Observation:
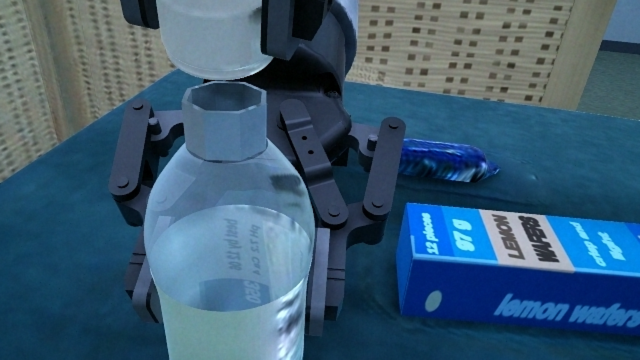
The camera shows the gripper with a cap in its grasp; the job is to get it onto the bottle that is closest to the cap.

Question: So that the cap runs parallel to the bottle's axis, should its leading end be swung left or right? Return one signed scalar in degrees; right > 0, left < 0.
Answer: -2
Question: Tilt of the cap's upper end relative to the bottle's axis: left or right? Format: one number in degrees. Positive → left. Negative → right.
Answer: 2
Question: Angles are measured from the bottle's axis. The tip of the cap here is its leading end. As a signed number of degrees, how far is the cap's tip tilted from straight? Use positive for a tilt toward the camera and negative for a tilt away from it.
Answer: -18°
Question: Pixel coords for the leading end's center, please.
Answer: (222, 46)
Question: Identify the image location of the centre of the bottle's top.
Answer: (225, 95)
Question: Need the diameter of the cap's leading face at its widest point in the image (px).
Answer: 110 px
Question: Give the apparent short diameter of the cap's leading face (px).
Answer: 65 px
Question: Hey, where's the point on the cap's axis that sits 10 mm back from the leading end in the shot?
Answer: (219, 13)
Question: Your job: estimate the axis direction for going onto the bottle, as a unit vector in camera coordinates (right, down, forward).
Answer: [-0.06, 0.84, 0.54]
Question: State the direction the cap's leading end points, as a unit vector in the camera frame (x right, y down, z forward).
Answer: [-0.09, 0.63, 0.77]
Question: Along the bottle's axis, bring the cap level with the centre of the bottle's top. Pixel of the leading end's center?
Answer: (224, 96)
